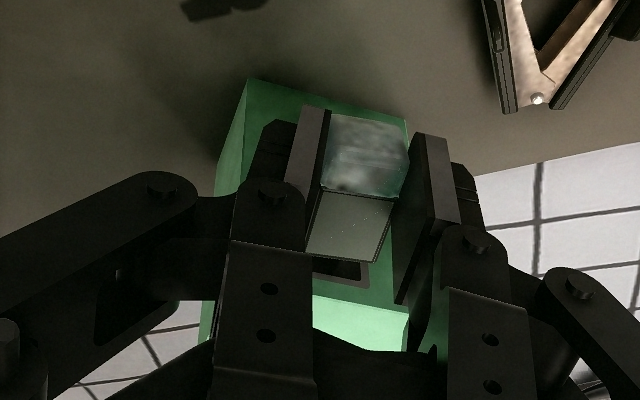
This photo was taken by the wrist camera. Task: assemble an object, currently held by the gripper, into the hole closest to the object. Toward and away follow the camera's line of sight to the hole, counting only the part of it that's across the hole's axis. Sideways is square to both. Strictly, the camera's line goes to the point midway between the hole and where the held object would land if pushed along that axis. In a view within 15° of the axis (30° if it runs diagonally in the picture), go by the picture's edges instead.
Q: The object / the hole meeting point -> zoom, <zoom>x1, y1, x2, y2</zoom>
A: <zoom>190, 100, 470, 380</zoom>
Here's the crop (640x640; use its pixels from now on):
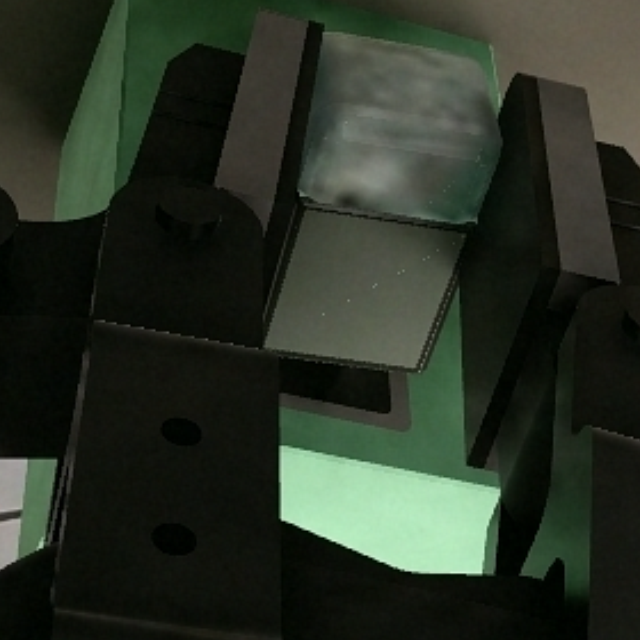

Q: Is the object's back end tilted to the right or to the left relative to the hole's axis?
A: Left

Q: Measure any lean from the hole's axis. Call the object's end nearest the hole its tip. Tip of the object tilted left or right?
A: Right

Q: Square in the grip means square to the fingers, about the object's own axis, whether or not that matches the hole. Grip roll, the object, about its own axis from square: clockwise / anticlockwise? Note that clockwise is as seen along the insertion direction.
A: Anticlockwise

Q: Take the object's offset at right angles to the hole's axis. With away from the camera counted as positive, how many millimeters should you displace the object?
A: 1.5 mm

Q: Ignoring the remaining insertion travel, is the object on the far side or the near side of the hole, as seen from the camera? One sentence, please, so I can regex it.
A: It is on the near side.

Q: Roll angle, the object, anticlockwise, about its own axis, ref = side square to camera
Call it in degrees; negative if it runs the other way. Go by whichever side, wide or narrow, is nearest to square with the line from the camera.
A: +16

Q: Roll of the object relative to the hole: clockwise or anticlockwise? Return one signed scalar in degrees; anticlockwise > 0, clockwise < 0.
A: 0

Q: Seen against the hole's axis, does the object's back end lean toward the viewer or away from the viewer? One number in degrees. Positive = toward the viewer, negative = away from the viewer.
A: -4

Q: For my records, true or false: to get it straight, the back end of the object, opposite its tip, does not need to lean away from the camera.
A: True

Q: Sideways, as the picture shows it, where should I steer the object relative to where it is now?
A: Further left
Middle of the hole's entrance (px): x=297, y=329
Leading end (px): x=331, y=315
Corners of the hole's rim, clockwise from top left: x=206, y=246, x=382, y=287, x=392, y=415, x=203, y=376
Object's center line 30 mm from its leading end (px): x=403, y=97
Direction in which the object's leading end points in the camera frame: [-0.23, 0.76, 0.61]
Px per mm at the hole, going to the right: 8.8
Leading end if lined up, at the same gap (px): x=315, y=296
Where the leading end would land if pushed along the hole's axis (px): x=312, y=348
